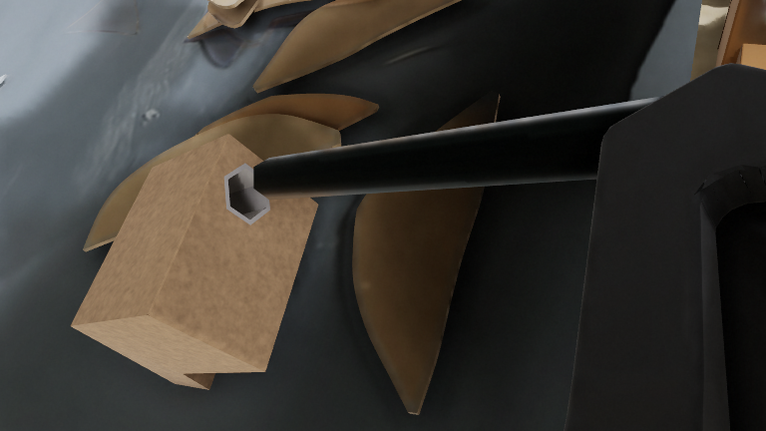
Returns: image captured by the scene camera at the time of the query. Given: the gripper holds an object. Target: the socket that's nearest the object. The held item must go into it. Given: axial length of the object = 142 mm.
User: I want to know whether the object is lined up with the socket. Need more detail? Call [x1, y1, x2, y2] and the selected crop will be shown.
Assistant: [90, 40, 370, 320]
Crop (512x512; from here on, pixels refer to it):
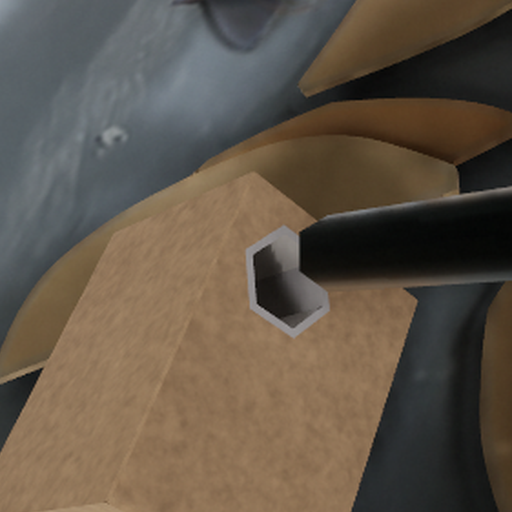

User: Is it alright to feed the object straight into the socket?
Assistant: Not yet. Swing the object's tail end 7.0° up in the image and 9.2° away from the camera, pivoting on its leading end. Move the object 1.7 mm down in the image and 4.5 mm away from the camera. Then guide it straight in.
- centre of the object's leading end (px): (325, 254)
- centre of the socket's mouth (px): (288, 281)
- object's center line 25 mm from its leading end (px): (465, 238)
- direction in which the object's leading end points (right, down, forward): [-0.71, 0.02, 0.71]
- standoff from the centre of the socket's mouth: 13.0 mm
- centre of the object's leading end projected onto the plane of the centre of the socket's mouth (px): (257, 276)
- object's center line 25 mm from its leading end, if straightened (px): (482, 200)
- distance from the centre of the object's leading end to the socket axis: 4.8 mm
